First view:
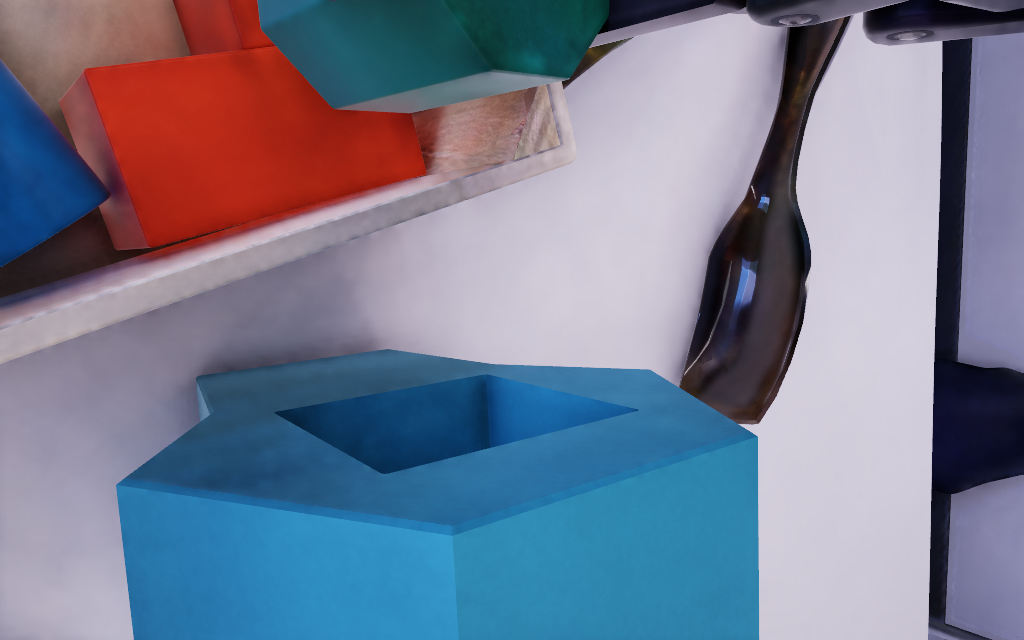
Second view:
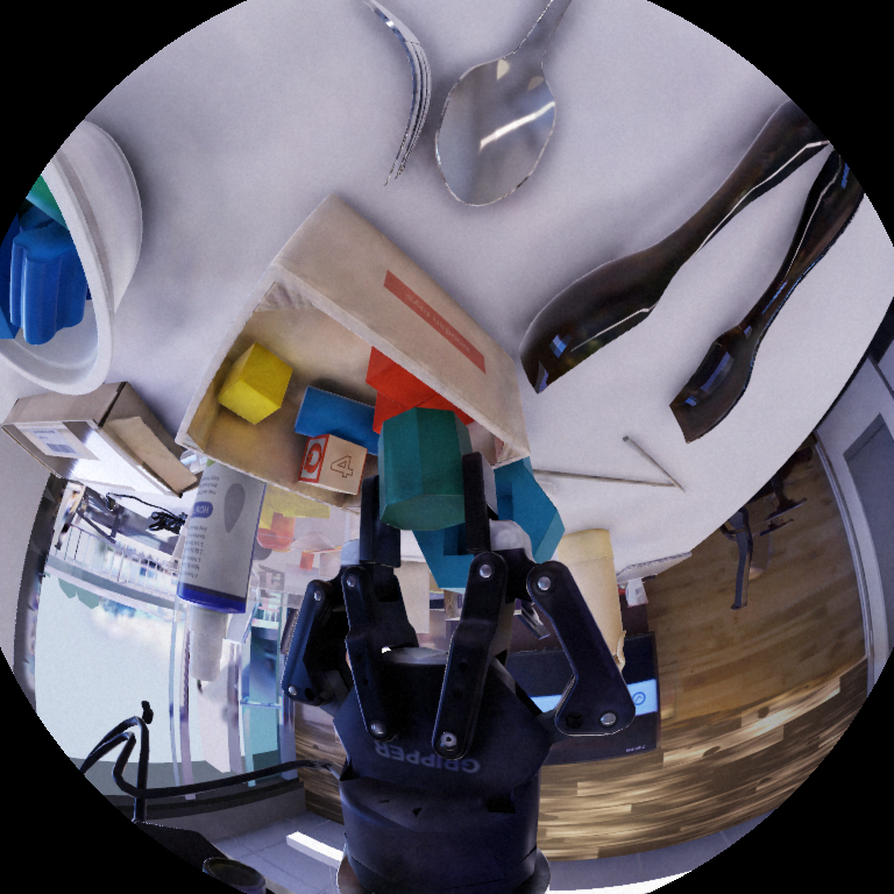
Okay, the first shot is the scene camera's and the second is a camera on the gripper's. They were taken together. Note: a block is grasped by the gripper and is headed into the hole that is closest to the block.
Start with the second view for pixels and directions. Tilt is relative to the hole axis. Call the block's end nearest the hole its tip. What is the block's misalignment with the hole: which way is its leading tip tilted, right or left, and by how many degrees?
Right, 2.5 degrees
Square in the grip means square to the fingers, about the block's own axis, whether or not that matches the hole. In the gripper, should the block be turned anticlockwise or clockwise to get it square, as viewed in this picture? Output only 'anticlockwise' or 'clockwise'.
clockwise
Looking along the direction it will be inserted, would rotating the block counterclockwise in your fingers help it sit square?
No
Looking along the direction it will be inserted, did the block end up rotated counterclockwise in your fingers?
Yes
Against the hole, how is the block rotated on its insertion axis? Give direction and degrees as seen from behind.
Anticlockwise 9.7°
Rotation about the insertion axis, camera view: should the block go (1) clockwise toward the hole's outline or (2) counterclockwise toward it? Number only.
1
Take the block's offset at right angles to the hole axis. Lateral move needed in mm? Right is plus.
-2.4 mm
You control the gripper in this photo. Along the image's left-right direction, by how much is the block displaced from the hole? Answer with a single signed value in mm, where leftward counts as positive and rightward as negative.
-2.4 mm
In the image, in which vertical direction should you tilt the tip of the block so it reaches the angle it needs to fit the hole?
Down
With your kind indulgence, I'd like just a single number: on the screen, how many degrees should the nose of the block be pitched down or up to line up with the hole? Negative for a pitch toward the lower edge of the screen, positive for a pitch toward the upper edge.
-2.0°
